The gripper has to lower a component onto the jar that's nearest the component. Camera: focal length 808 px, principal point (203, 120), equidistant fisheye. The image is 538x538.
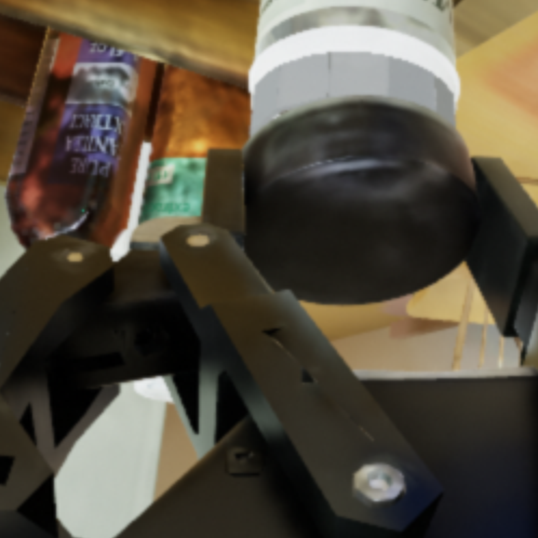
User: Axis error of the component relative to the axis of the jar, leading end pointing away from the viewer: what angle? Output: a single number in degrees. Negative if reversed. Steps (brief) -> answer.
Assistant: Leading end at (352, 181)
10 mm back along its center line: (356, 218)
If it were straight, that would be at (350, 224)
The difference has a component of 4.7 px toward the viewer
At about 1.89 px/mm, that's 4.7 / 1.89 = 2.5 mm
Its back end leans asin(2.5 / 10) = 14° that way, so its leading end points away from the viewer
Answer: 14
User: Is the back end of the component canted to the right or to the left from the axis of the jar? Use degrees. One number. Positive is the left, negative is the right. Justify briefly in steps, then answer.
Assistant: Leading end at (352, 181)
10 mm back along its center line: (356, 218)
If it were straight, that would be at (350, 224)
The difference has a component of 5.8 px to the right
At about 4.83 px/mm, that's 5.8 / 4.83 = 1.2 mm
Its back end leans asin(1.2 / 10) = 7° that way, so its leading end points to the left
Answer: -7
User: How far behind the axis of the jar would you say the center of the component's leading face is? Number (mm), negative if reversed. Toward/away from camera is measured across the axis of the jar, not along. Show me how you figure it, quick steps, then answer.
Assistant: Leading end at (352, 181), jar at (351, 150)
Gap along the axis ≈ 7.5 mm
Pushed straight on, it lands at (353, 150)
Its miss has a component of 0.7 px toward the viewer
Scale that way ≈ 2.16 px/mm
Offset = 0.7 / 2.16 = 0.3 mm
Answer: -0.3
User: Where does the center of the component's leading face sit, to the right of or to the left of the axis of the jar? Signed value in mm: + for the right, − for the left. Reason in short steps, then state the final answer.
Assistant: Leading end at (352, 181), jar at (351, 150)
Gap along the axis ≈ 7.5 mm
Pushed straight on, it lands at (353, 150)
Its miss has a component of 1.5 px to the right
Scale that way ≈ 4.58 px/mm
Offset = 1.5 / 4.58 = 0.3 mm
Answer: 0.3
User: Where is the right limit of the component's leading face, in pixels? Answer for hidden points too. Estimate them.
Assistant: (469, 174)
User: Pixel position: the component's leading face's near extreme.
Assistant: (351, 93)
